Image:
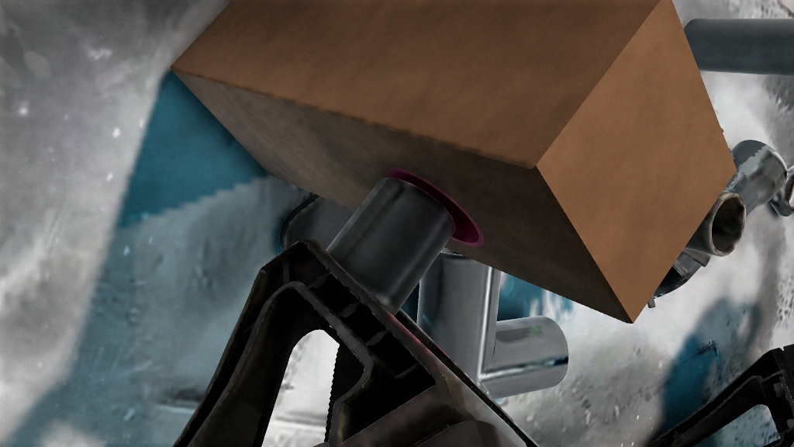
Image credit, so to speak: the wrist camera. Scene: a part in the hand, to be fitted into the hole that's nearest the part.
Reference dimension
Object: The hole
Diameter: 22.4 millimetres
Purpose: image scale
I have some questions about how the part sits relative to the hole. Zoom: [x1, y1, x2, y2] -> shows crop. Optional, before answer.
[350, 110, 560, 320]
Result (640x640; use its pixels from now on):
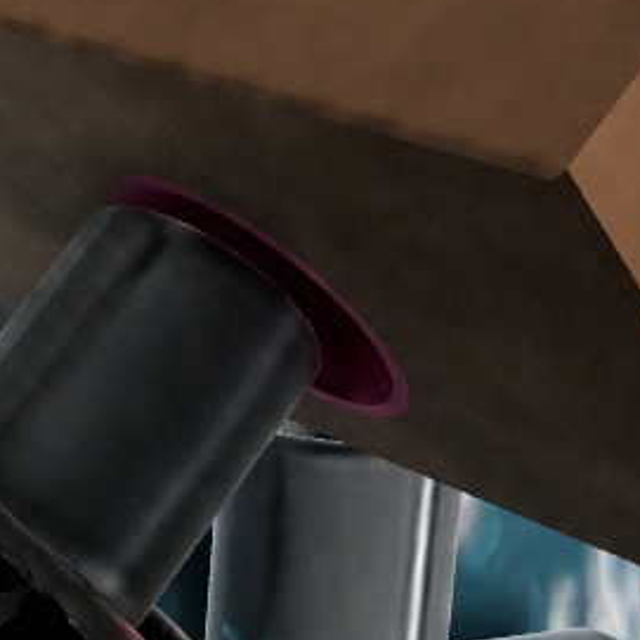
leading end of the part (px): (209, 288)
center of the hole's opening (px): (257, 299)
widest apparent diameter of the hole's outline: 330 px
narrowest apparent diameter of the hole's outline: 95 px
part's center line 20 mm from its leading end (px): (41, 514)
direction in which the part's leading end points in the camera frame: [0.57, -0.76, 0.33]
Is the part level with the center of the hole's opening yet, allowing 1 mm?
yes
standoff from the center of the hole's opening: 0.7 mm
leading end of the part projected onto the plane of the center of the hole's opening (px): (215, 280)
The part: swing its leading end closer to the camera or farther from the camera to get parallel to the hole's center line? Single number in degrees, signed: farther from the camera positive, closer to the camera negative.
-5
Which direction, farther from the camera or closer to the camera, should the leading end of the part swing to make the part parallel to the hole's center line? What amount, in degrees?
closer, 5 deg
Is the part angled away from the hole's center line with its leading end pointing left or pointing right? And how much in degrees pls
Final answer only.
left, 2 deg
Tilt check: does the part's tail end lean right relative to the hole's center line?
yes
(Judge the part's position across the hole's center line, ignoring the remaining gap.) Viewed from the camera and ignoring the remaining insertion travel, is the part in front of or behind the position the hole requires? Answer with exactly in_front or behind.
behind
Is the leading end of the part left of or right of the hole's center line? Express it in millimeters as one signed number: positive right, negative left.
-3.1
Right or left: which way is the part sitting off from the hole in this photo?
left
